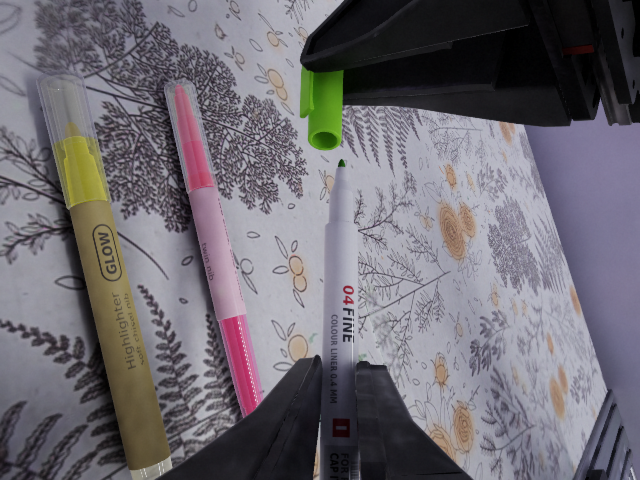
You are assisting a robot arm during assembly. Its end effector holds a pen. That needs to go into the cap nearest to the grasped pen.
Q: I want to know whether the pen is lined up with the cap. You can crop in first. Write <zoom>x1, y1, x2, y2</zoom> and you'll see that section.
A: <zoom>270, 110, 430, 270</zoom>
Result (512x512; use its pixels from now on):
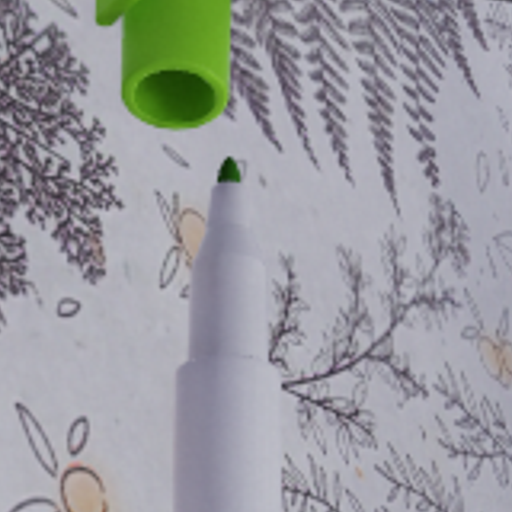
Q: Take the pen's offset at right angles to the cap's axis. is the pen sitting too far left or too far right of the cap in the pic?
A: too far right
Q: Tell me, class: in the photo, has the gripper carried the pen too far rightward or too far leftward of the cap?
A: It has carried it too far rightward.
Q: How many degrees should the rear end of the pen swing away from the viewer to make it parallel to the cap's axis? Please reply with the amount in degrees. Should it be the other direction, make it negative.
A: -7.2
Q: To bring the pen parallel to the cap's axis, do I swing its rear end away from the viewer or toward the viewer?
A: toward
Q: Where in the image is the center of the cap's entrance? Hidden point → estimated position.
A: [174, 96]
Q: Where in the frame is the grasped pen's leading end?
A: [229, 157]
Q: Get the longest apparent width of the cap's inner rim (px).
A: 82 px
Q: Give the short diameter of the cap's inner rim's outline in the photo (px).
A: 52 px
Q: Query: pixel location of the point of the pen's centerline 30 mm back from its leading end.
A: [227, 437]
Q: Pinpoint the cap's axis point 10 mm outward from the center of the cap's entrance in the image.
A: [171, 176]
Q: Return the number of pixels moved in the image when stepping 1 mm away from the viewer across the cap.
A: 6.2
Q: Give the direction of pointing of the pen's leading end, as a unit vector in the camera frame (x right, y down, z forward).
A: [0.02, -0.93, 0.35]
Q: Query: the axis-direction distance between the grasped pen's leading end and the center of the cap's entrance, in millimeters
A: 7.4 mm
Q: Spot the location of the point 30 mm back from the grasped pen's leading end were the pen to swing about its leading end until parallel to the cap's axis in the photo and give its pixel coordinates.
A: [224, 421]
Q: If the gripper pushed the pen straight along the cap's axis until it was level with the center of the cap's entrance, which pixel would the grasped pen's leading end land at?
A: [230, 98]
